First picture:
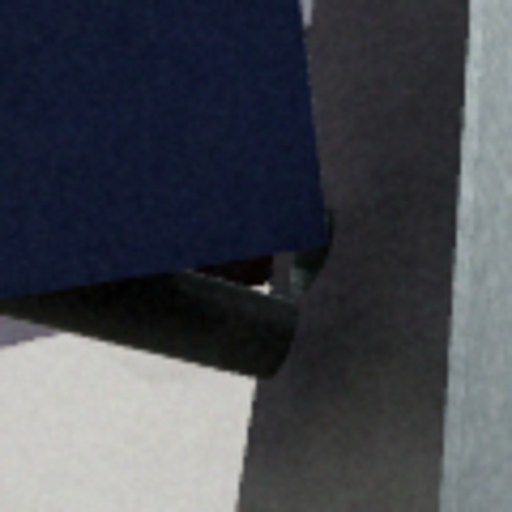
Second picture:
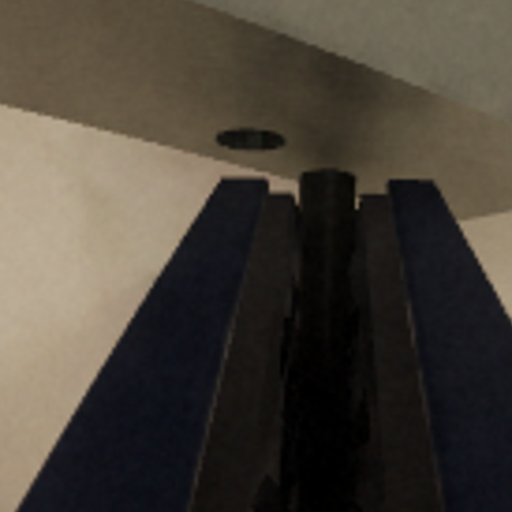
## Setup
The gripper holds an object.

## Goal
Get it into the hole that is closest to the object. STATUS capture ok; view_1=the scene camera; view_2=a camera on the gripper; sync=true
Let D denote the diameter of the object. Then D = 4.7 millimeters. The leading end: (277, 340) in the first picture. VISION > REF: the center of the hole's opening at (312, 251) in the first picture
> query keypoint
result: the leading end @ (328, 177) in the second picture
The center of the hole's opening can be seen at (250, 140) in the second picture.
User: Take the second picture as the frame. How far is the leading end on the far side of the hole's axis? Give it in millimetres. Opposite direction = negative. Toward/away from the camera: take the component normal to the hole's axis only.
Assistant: 4.1
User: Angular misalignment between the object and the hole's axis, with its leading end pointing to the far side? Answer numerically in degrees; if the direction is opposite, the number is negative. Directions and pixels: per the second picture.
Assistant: -0.6
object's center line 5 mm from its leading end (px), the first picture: (184, 315)
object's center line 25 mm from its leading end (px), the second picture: (323, 479)
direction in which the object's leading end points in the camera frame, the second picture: [0.01, -1.00, 0.08]
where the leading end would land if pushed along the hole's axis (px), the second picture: (328, 158)
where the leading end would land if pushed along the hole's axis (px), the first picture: (306, 348)
